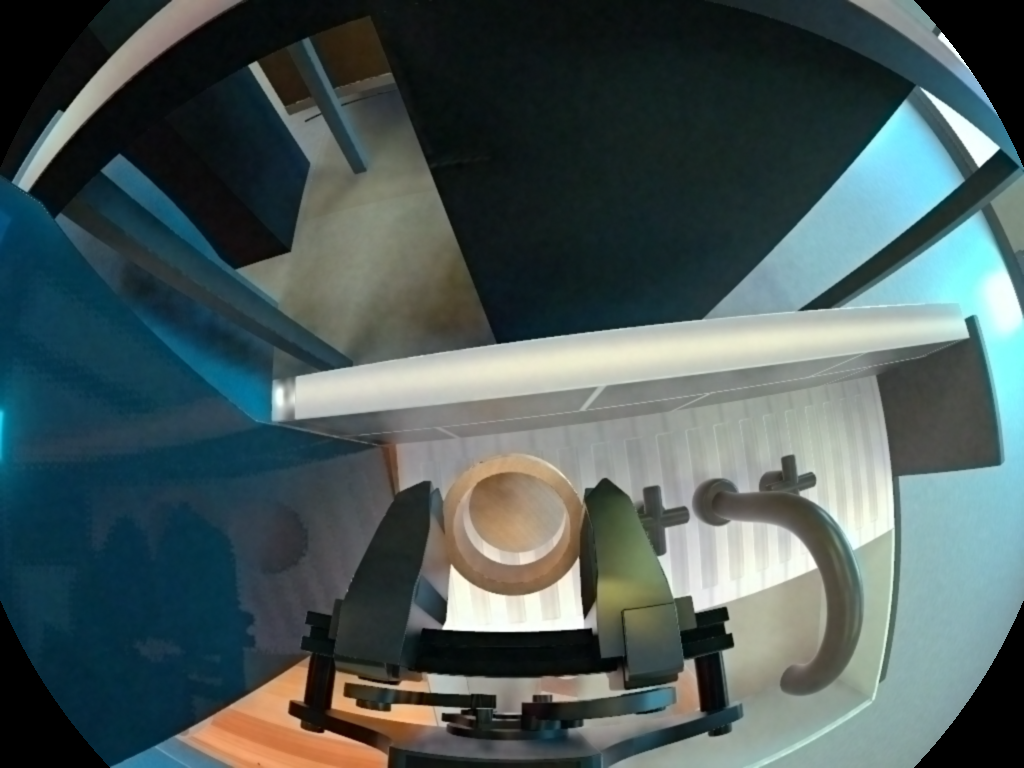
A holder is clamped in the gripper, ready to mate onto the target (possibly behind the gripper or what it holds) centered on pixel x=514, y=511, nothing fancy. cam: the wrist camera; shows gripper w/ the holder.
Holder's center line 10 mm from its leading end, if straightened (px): (512, 521)
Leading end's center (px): (514, 517)

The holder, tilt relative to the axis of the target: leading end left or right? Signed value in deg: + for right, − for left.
0

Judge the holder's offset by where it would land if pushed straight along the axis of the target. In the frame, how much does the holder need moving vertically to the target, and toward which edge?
1.5 mm, toward the bottom edge

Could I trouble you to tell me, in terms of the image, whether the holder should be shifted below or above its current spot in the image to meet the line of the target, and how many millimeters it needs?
Below, 1.5 mm
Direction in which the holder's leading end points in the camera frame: [0.05, 0.12, 0.99]
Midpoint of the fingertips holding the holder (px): (510, 495)
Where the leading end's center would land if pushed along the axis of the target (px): (517, 508)
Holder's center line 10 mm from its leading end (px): (512, 524)
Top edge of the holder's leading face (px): (513, 453)

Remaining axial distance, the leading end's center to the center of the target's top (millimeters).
Can't tell exactly from nearly end-on: probably 17 to 34 mm. A side view would settle it.

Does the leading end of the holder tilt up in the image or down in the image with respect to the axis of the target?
Up

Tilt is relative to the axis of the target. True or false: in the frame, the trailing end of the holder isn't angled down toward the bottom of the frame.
False

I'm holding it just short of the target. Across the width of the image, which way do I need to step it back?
To the left.

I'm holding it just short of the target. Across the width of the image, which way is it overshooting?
To the right.
